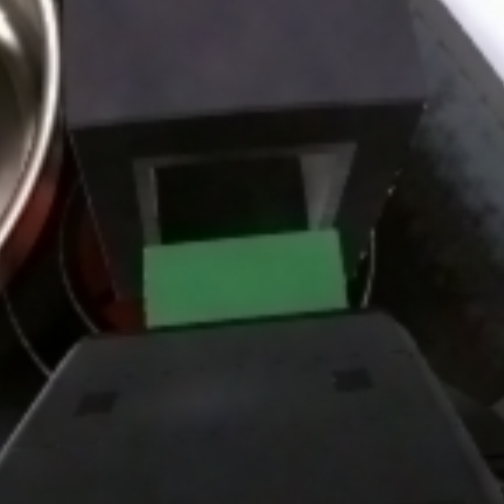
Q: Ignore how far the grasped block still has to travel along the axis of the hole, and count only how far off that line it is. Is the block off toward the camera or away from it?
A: toward

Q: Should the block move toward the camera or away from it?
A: away

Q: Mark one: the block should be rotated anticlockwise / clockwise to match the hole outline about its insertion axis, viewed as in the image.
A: clockwise

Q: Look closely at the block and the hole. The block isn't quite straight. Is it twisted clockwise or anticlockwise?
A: anticlockwise

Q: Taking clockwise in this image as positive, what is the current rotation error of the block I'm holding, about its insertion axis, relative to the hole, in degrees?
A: -5°

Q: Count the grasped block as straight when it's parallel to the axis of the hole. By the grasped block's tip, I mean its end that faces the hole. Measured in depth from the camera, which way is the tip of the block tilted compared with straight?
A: Away from the camera

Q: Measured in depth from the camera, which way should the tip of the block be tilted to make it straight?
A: Toward the camera
